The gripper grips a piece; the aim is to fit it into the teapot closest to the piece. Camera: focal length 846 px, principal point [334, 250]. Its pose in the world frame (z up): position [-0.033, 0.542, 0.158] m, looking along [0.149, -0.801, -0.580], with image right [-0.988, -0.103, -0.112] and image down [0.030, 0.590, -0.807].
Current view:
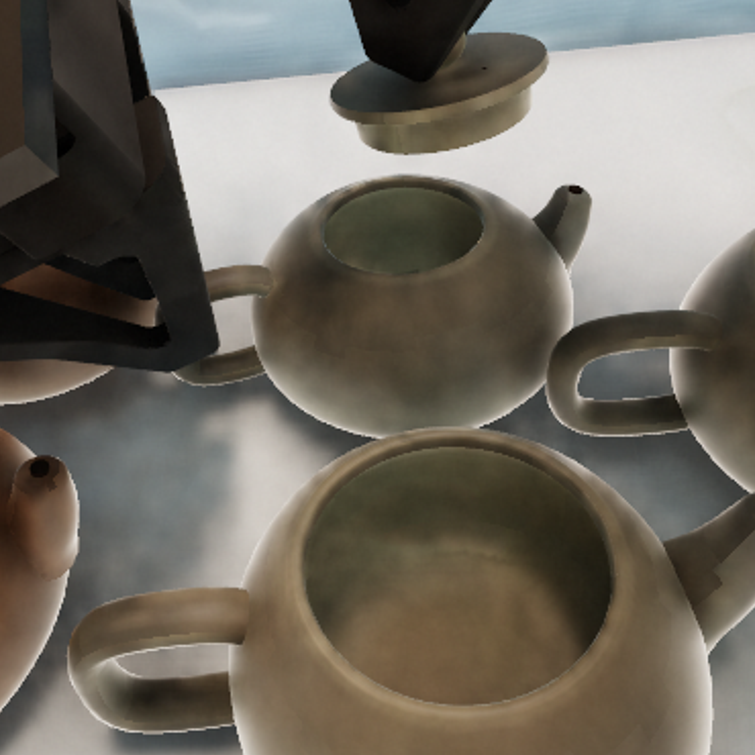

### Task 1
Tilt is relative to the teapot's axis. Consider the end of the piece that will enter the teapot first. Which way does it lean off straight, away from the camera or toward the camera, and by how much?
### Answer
Toward the camera, 7°

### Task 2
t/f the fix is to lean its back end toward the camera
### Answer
true

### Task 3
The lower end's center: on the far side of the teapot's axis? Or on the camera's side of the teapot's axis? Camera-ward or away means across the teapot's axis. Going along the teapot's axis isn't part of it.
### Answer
camera's side

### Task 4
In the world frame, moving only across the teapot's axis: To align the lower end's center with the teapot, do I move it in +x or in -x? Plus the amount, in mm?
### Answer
+x, 11.6 mm

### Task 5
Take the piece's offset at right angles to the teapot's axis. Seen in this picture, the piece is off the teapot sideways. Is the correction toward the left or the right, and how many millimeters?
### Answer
Toward the left, 11.0 mm

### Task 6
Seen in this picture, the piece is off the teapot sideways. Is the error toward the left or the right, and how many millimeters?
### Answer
Toward the right, 11.0 mm

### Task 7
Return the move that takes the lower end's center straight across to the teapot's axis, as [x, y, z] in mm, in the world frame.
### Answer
[11.6, -11.2, 0.0]

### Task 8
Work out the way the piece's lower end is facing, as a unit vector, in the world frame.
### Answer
[-0.13, 0.11, -0.99]

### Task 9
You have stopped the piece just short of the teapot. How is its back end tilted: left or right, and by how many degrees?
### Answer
Left, 7°

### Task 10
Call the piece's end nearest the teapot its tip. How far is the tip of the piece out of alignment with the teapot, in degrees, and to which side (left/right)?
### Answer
7 degrees, right
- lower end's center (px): [444, 117]
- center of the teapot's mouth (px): [401, 223]
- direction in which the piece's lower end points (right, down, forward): [0.23, 0.85, 0.46]
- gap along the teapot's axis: 33.6 mm
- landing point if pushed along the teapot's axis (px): [449, 249]
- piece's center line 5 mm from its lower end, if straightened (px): [443, 95]
